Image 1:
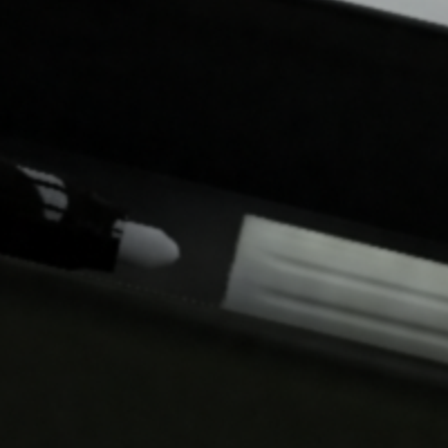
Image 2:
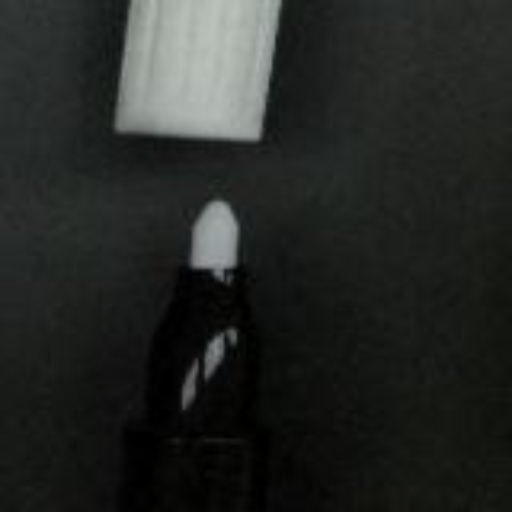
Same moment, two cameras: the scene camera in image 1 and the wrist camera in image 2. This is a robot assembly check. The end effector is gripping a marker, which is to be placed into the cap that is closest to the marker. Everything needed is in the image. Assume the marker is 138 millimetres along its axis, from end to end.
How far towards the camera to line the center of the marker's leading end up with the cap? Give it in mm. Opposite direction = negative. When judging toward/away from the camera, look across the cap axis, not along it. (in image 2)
-2
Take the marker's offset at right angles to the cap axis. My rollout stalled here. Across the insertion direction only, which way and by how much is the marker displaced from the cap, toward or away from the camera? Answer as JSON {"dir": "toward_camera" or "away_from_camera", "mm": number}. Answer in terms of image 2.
{"dir": "toward_camera", "mm": 2}
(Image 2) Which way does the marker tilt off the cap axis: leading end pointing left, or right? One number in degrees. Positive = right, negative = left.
-4
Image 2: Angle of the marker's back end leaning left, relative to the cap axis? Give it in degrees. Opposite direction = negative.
-4
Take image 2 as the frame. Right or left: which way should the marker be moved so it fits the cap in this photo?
left
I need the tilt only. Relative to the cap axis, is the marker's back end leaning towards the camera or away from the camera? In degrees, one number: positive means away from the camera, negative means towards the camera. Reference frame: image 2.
-1
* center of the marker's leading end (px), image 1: (179, 256)
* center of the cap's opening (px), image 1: (227, 277)
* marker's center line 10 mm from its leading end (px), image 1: (82, 231)
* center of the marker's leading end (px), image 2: (218, 199)
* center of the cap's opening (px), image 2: (186, 136)
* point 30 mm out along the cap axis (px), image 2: (142, 451)
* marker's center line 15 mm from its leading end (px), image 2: (204, 362)
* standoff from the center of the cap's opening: 5 mm
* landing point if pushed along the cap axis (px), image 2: (227, 140)
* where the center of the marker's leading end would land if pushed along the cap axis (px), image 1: (230, 268)
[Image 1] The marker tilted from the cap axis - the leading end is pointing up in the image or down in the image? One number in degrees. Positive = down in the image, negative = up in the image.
0
